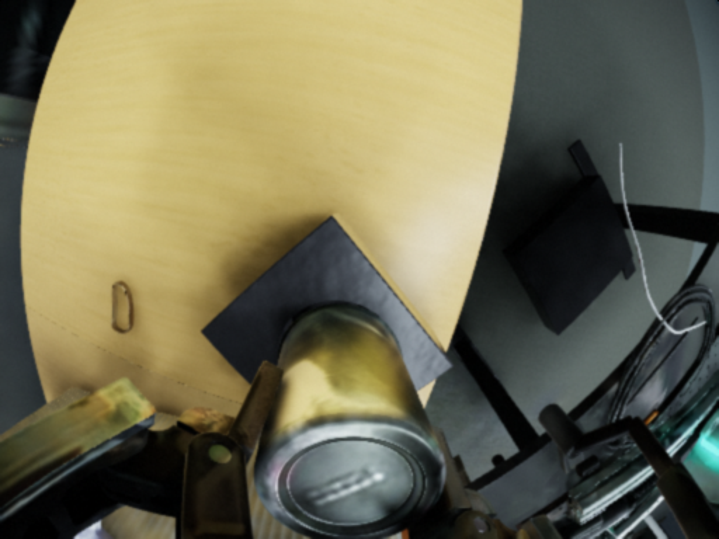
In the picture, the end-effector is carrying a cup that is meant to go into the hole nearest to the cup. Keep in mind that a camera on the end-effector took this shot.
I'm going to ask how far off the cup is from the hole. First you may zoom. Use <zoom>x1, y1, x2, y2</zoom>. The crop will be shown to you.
<zoom>100, 160, 470, 530</zoom>
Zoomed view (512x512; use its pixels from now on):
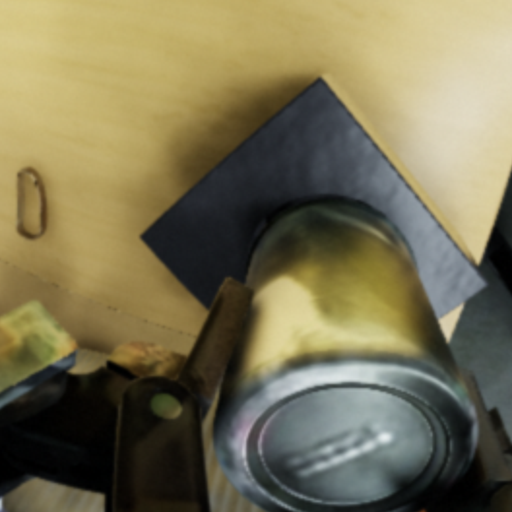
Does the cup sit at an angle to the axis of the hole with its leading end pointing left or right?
left
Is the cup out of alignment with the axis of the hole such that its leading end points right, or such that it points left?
left
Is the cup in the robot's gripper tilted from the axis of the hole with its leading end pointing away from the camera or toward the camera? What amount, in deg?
away, 9°
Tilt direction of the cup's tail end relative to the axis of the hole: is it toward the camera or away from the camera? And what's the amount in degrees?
toward, 9°
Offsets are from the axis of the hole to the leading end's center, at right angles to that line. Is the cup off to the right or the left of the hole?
It's off to the right.
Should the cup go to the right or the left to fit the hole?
It should go to the left.
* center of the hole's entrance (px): x=329, y=273
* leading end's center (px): x=332, y=283
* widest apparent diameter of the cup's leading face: 172 px
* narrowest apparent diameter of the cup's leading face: 158 px
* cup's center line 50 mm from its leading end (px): x=338, y=349
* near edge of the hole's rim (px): x=338, y=193
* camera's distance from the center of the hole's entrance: 16.8 cm
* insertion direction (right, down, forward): [-0.01, -0.21, 0.98]
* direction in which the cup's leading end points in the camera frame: [-0.09, -0.06, 0.99]
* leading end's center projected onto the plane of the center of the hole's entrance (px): x=333, y=273
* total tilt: 10°
